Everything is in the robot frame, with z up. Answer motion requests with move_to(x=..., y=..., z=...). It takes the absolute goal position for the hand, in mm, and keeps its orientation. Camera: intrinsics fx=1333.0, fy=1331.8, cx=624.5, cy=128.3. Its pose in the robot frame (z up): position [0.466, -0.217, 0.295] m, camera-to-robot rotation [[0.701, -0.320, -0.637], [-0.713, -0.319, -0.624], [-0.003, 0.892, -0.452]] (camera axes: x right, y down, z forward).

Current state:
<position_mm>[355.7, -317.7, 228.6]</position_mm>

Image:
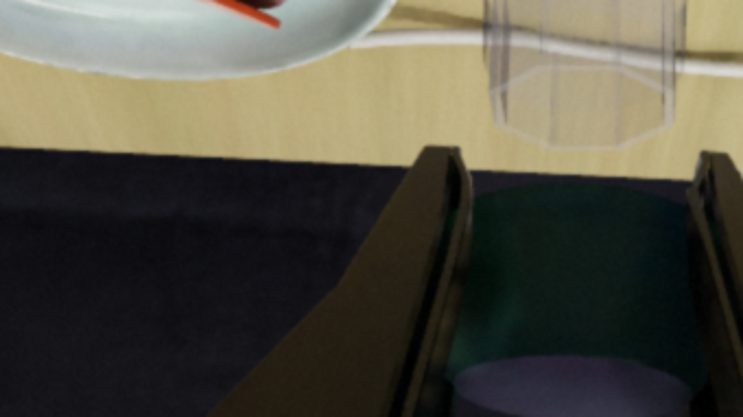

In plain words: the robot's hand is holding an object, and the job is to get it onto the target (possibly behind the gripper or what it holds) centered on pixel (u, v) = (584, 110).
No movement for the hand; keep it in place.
move_to(x=355.7, y=-317.7, z=228.6)
